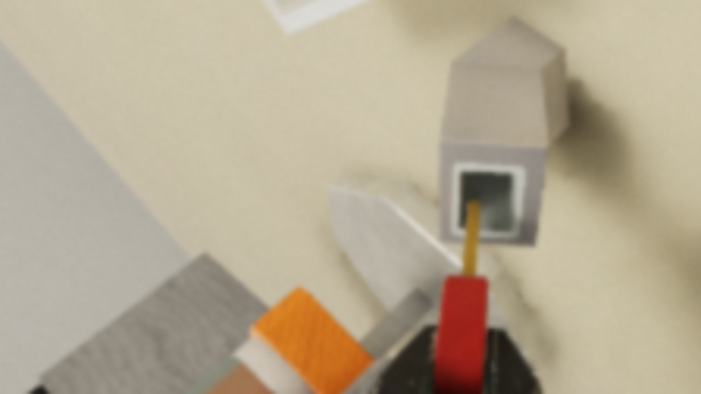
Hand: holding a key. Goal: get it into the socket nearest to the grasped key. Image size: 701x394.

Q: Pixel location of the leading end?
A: (474, 211)

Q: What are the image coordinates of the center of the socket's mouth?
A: (487, 202)

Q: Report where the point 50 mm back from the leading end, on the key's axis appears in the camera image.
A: (460, 376)

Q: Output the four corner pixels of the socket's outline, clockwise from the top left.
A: (459, 170), (518, 173), (513, 232), (458, 229)

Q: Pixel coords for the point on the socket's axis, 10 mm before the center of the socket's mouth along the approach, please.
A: (486, 227)

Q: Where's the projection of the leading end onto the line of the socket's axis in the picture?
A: (487, 204)

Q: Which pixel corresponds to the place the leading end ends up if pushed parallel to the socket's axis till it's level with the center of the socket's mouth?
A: (474, 208)

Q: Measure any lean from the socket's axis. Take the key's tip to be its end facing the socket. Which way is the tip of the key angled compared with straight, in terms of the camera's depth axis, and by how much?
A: Toward the camera, 2°

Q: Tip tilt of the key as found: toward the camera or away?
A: As found, the tip is tilted 2° toward the camera.

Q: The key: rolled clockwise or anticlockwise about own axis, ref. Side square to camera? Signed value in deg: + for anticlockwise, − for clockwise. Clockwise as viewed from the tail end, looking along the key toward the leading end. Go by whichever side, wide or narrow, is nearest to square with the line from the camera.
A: 3

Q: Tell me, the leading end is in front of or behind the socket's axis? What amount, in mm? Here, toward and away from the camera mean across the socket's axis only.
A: behind, 2 mm

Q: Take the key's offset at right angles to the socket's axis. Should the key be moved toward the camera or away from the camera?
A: toward the camera

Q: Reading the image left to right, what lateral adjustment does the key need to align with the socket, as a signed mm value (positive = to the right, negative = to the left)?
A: +3 mm

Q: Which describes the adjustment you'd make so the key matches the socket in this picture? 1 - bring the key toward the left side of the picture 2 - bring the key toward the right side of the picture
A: 2
